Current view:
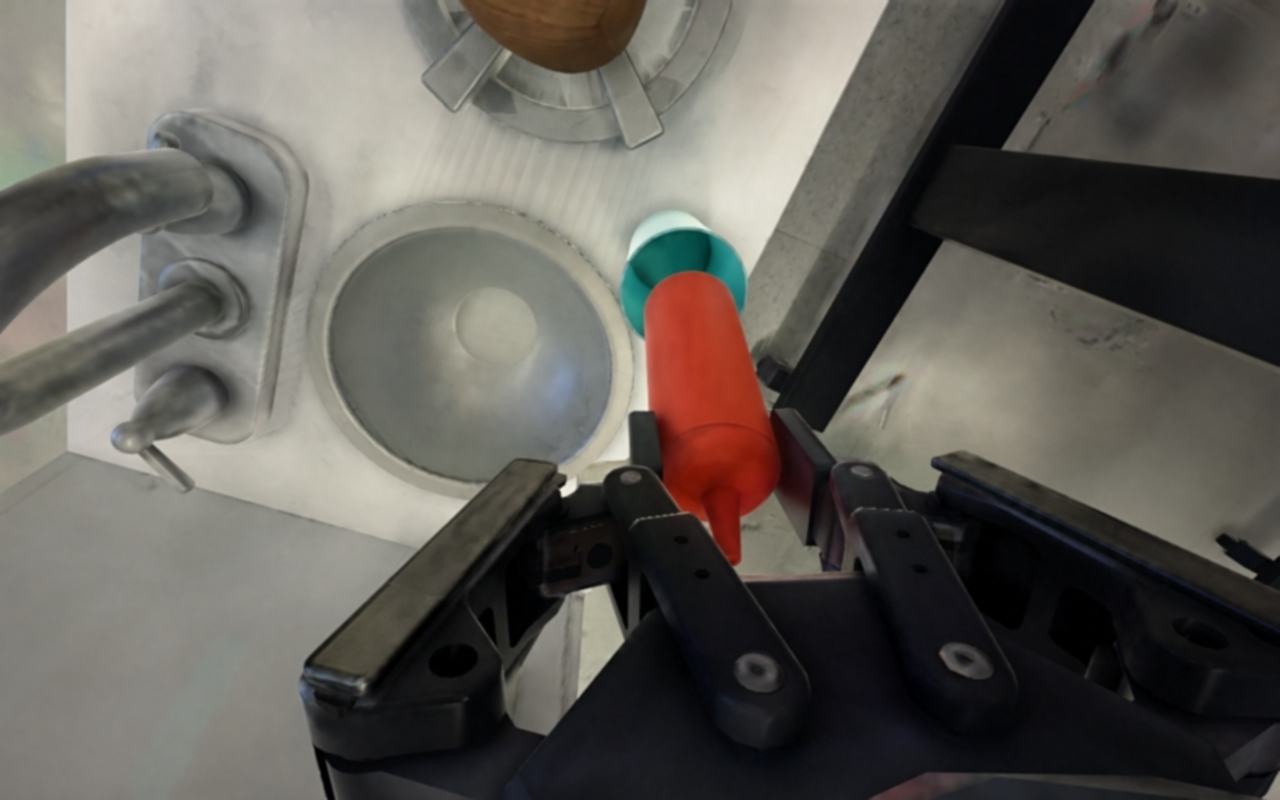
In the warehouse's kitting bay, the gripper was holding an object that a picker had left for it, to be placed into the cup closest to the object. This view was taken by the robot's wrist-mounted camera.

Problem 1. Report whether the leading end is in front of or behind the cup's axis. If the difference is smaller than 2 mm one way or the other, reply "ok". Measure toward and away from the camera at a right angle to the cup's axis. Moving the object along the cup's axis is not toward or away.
behind

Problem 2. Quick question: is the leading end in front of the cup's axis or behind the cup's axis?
behind

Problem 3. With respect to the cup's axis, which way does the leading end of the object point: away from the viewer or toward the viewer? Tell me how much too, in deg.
12° toward

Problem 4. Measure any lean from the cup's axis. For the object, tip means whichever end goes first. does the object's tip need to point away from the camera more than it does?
yes

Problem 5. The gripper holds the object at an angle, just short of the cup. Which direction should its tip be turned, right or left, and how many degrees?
Left, 5 degrees

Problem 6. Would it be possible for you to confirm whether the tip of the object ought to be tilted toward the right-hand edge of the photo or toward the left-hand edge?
It ought to be tilted toward the left-hand edge.
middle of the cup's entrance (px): (684, 292)
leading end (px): (689, 310)
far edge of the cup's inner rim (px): (702, 347)
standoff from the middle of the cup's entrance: 3 mm
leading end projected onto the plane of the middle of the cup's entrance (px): (688, 307)
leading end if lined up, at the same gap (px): (684, 295)
